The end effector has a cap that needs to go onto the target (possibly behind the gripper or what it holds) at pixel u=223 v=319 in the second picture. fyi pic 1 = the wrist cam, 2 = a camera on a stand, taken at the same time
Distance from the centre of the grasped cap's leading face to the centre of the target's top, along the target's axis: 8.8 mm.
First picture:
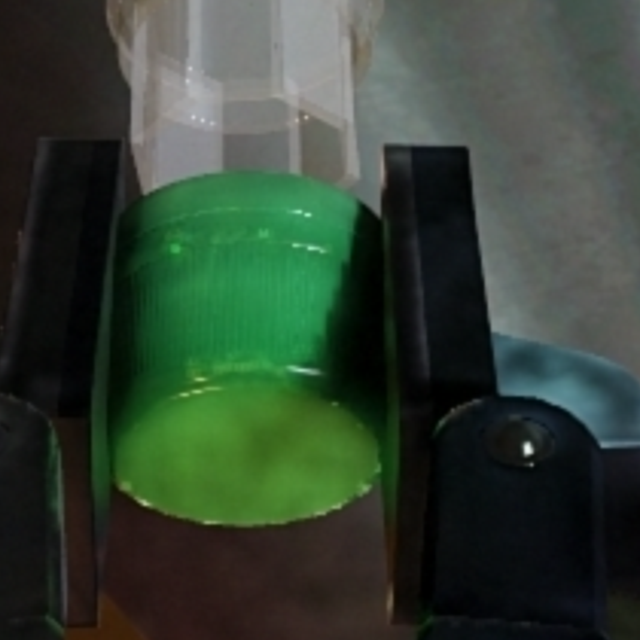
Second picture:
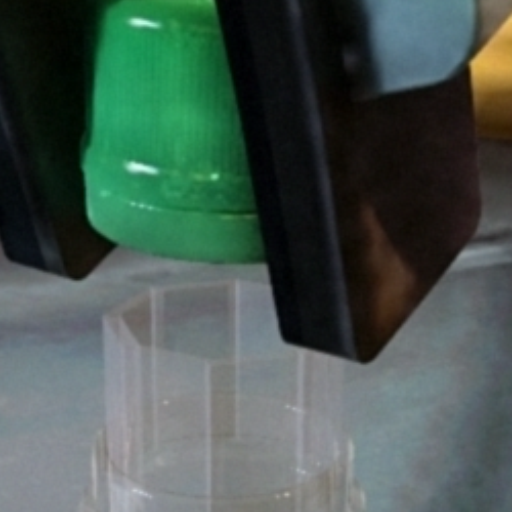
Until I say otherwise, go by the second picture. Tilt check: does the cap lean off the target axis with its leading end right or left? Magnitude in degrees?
1 degree left
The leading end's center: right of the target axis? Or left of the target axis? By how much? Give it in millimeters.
1 mm right
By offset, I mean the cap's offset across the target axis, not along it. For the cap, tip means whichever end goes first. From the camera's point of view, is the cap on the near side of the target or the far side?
The far side.
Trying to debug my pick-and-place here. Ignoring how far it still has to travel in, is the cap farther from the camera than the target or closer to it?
Farther
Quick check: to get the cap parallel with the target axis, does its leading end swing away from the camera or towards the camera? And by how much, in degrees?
0 degrees
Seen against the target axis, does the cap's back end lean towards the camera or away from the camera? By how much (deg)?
0 degrees
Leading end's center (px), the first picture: x=247, y=255
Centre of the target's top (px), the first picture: x=246, y=160
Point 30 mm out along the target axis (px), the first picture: x=250, y=461
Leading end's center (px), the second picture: x=236, y=217
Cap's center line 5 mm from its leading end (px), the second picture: x=237, y=160
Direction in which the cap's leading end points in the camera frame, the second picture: [-0.04, 0.92, 0.38]
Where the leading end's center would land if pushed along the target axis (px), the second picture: x=236, y=313
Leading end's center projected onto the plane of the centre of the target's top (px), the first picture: x=246, y=173
